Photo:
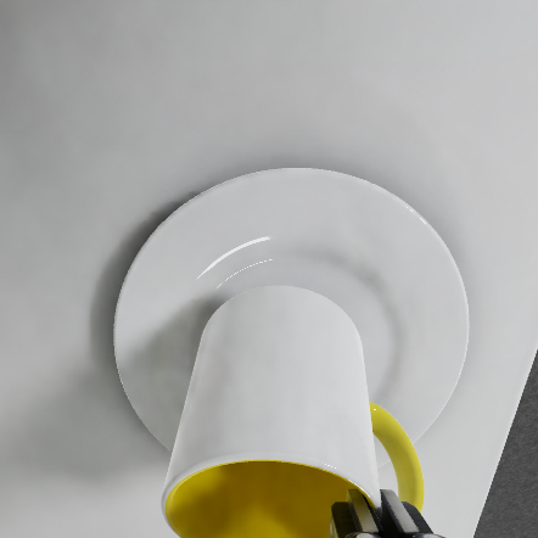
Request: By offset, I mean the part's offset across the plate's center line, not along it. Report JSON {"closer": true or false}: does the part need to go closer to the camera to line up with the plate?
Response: {"closer": false}
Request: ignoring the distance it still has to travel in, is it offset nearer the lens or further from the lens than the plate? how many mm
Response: nearer the lens, 14.9 mm
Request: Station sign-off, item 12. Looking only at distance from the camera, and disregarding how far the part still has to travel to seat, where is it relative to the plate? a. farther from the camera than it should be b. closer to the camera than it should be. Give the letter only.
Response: b
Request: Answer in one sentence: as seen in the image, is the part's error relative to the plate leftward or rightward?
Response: Its error is leftward.
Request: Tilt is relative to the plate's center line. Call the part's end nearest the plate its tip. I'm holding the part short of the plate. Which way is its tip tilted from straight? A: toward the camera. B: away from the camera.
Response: A
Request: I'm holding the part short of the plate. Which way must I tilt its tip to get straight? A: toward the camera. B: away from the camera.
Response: B
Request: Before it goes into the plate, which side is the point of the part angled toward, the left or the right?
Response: It's angled toward the right.
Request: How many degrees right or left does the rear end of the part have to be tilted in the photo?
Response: 4° right.
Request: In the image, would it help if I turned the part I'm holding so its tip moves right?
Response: No
